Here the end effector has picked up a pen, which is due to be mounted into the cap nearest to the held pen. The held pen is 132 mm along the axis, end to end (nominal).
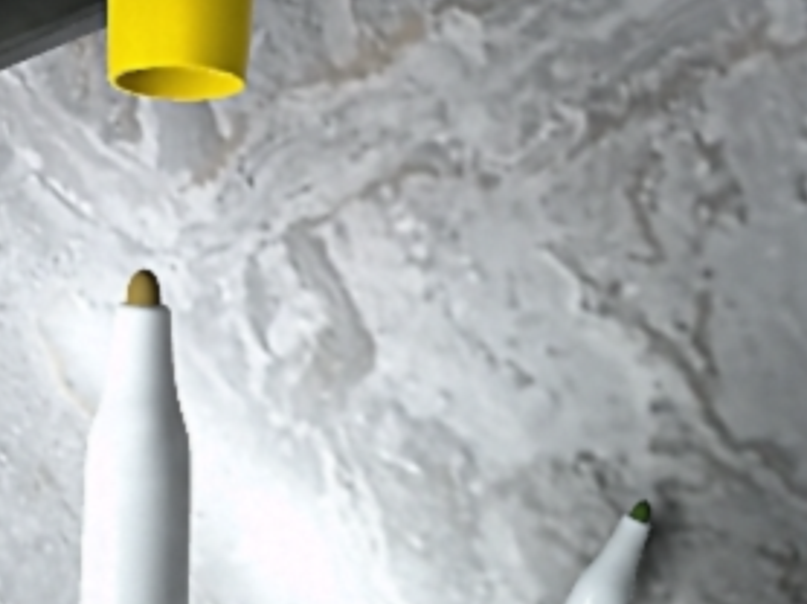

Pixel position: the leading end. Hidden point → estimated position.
(144, 268)
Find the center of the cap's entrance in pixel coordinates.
(177, 84)
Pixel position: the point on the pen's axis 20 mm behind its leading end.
(136, 529)
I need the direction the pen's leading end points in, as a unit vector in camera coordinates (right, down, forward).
[0.04, -1.00, -0.06]
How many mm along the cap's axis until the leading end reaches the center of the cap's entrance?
15.0 mm
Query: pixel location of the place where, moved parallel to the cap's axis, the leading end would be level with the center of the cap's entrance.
(153, 72)
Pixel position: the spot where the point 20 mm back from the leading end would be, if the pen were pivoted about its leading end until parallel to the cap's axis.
(135, 538)
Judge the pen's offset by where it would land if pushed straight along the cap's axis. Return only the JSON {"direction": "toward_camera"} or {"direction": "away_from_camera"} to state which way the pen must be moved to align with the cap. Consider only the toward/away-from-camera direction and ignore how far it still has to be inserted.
{"direction": "away_from_camera"}
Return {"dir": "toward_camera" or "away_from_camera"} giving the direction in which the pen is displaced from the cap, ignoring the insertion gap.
{"dir": "toward_camera"}
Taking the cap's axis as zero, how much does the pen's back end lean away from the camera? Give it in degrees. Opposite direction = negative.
9
